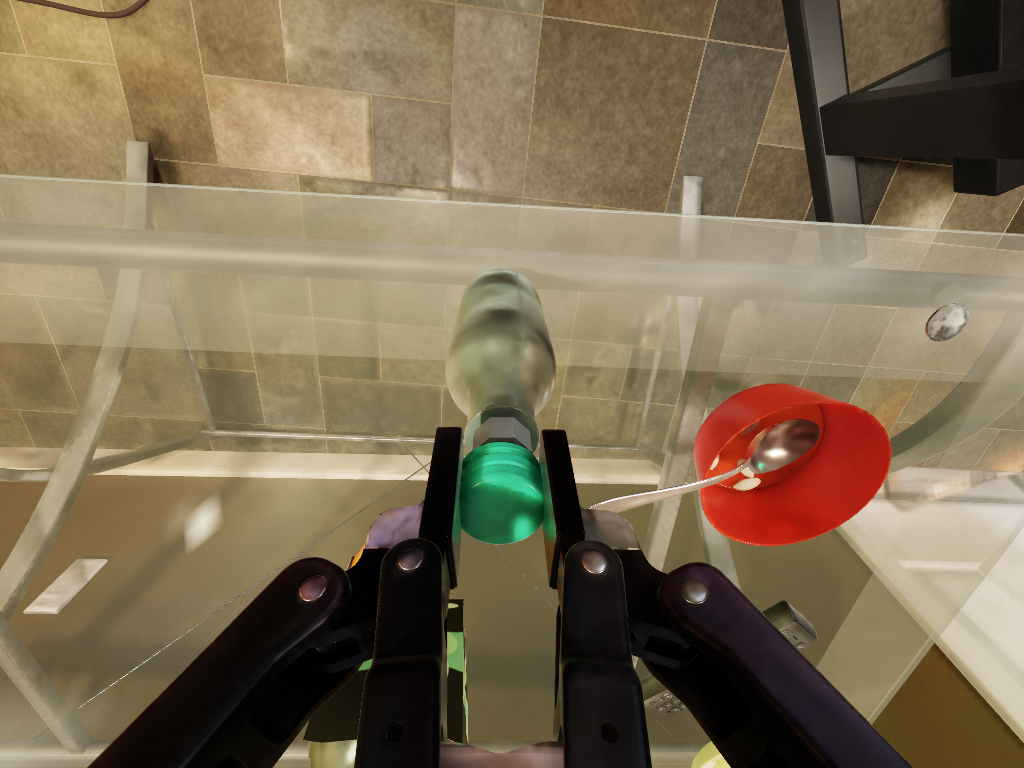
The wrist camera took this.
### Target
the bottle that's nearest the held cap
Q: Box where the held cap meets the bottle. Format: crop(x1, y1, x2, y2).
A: crop(440, 400, 590, 550)
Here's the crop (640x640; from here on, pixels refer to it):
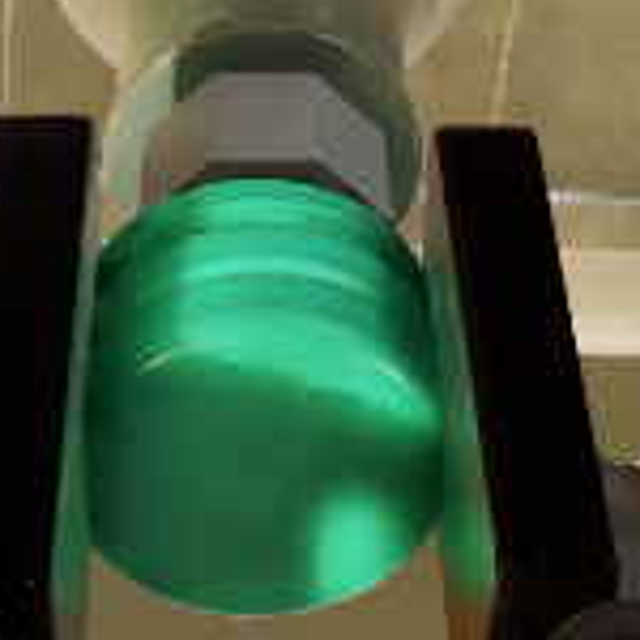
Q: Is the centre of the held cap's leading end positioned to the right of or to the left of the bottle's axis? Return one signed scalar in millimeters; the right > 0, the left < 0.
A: -0.7
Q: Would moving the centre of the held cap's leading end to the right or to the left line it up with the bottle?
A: Right
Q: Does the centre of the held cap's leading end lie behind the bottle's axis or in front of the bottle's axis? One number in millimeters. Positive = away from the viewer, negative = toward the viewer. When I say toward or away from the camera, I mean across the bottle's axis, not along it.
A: -1.6
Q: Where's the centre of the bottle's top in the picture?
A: (264,266)
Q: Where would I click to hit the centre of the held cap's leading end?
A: (254,325)
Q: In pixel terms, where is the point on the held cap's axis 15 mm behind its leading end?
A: (260,478)
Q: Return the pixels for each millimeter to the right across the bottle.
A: 13.4
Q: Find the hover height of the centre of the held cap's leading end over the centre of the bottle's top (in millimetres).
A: 8.8 mm
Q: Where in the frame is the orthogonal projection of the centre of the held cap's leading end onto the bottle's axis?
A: (265,343)
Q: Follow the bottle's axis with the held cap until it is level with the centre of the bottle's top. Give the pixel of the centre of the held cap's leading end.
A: (254,249)
